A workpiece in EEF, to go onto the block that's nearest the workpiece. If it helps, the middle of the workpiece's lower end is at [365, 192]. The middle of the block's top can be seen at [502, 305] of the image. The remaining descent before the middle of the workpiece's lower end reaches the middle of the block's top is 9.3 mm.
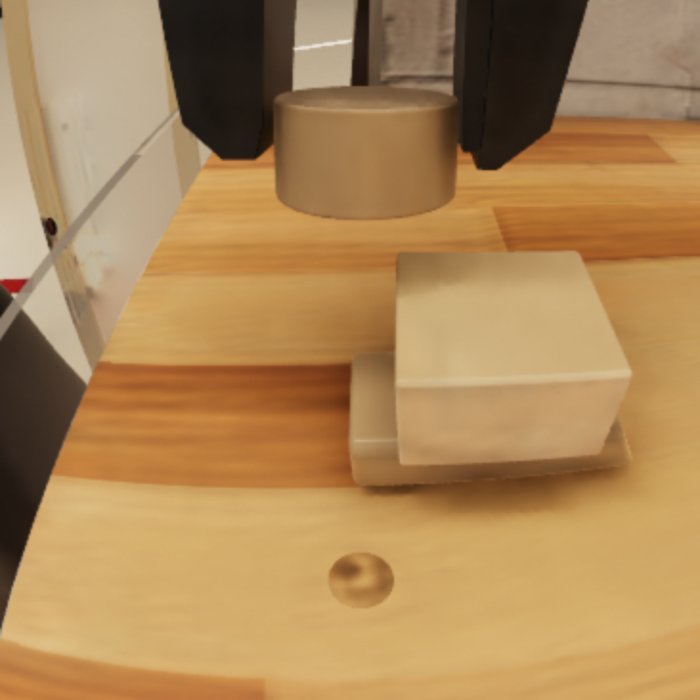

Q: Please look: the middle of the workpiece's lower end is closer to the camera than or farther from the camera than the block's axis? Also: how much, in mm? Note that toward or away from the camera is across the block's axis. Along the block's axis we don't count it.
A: 15.0 mm farther

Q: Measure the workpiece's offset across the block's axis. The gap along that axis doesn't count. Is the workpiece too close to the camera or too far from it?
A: Too far

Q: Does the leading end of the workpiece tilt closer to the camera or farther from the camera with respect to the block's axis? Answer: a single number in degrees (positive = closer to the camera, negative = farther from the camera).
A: 10

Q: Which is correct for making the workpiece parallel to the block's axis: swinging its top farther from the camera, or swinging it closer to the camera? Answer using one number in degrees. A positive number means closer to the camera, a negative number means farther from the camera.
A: 10

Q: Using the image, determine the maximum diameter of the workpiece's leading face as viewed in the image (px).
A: 180

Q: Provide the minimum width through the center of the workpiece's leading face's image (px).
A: 51

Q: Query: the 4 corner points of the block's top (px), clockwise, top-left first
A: [396, 249], [579, 248], [636, 373], [393, 384]

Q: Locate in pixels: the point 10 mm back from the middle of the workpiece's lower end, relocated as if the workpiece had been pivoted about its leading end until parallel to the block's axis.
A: [364, 129]

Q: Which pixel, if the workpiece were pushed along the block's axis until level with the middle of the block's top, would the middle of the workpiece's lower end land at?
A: [367, 245]
